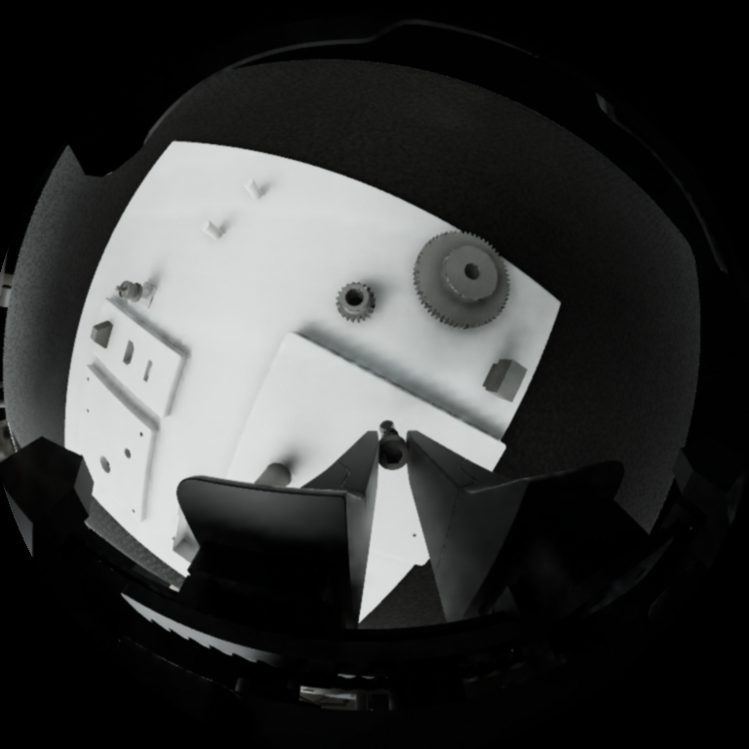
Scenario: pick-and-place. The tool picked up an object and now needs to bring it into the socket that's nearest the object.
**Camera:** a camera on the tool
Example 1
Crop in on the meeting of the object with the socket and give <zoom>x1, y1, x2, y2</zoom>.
<zoom>340, 360, 440, 460</zoom>
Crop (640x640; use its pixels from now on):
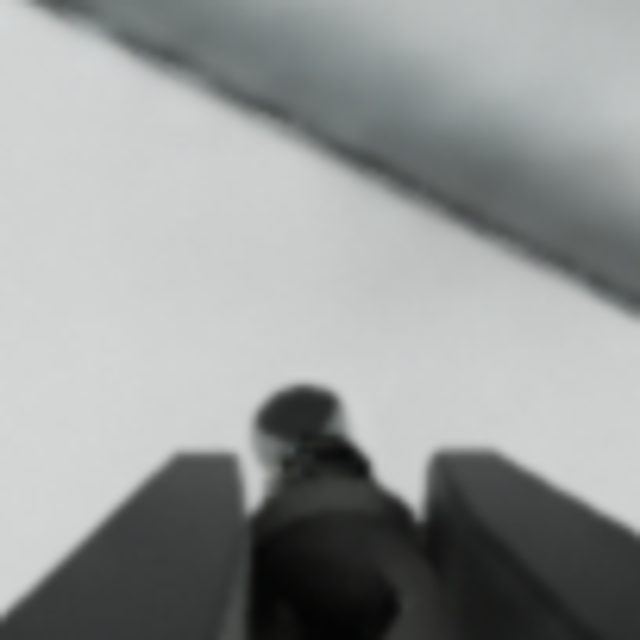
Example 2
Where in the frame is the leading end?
[319, 482]
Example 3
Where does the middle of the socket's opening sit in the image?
[304, 435]
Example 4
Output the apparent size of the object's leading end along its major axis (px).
109
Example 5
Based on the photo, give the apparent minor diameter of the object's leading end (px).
102
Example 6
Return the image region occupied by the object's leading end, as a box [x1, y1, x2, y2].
[265, 431, 373, 533]
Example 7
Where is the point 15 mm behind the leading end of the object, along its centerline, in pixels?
[328, 542]
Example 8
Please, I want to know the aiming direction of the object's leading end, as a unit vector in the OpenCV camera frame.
[0.02, -0.05, 1.00]
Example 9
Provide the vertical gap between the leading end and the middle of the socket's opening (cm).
2.0
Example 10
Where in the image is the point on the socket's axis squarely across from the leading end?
[325, 505]
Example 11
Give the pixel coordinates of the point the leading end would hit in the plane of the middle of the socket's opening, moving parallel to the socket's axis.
[298, 415]
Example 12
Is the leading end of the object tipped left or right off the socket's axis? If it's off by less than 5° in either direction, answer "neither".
neither
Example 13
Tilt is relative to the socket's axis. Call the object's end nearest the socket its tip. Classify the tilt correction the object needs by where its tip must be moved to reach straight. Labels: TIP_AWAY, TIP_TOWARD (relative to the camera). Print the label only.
TIP_TOWARD
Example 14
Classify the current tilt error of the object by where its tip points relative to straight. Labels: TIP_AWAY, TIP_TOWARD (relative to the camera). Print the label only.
TIP_AWAY
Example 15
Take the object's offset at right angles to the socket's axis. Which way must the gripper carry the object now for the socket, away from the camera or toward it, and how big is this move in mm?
Away from the camera, 2 mm.
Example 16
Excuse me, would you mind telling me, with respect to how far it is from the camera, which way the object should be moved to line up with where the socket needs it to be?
Farther from the camera
